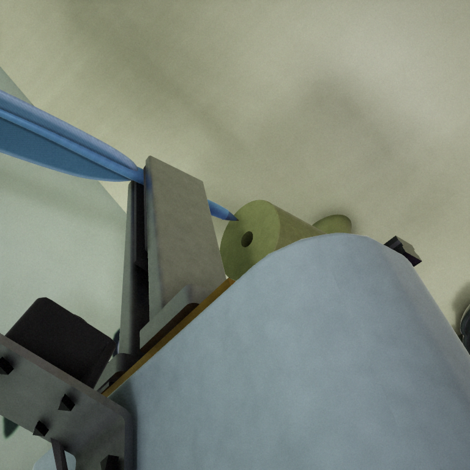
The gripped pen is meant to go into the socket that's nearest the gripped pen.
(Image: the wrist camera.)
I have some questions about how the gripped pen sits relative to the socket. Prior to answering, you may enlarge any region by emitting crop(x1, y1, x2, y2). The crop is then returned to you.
crop(190, 170, 290, 270)
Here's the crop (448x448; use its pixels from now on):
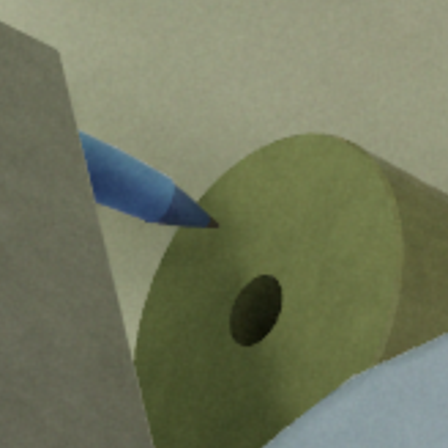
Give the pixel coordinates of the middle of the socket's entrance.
(255, 310)
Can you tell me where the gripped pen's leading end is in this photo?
(218, 226)
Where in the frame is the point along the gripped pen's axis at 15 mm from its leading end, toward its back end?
(116, 181)
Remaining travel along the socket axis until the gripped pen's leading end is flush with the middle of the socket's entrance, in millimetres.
6.8 mm
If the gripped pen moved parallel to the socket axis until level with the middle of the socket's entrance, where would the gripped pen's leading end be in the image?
(259, 246)
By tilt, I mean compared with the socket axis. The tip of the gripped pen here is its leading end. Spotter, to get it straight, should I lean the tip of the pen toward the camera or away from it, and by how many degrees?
Away from the camera, 5°
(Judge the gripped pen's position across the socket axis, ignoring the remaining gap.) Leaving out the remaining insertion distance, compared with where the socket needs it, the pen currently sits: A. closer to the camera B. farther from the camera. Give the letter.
B
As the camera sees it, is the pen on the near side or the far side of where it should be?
the far side
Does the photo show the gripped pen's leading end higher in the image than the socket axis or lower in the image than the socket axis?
Higher
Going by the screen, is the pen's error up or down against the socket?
The error is up on the screen.
